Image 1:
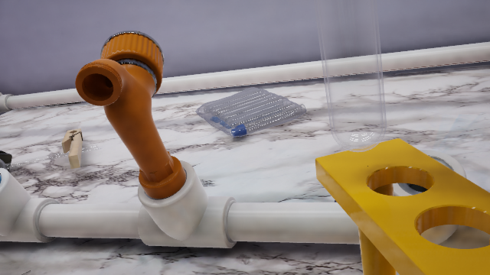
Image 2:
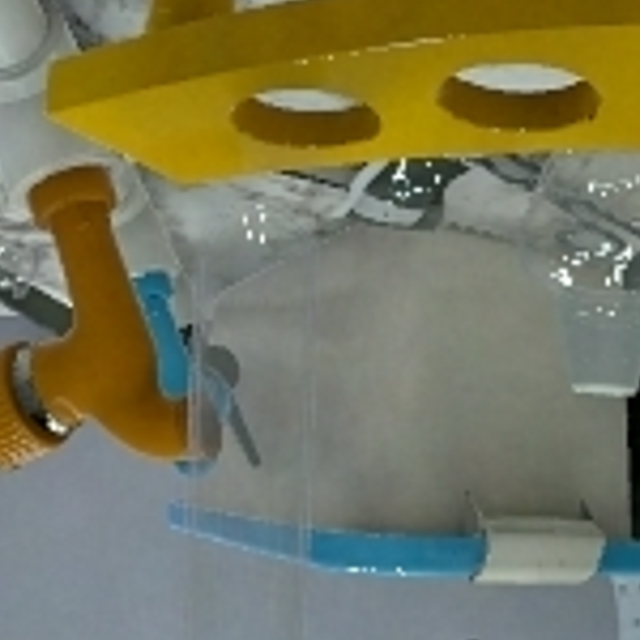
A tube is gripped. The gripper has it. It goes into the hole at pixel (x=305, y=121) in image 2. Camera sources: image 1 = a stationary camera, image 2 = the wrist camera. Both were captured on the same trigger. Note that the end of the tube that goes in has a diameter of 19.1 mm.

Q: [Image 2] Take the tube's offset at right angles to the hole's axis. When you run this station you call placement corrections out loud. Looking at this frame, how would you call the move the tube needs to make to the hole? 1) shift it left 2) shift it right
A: 2
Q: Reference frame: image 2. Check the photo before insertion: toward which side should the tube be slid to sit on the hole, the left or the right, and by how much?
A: The right, 6.3 mm
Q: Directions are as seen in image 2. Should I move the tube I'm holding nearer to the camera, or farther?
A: I should move it nearer.
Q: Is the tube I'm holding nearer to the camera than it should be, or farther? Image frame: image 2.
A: It's farther than it should be.
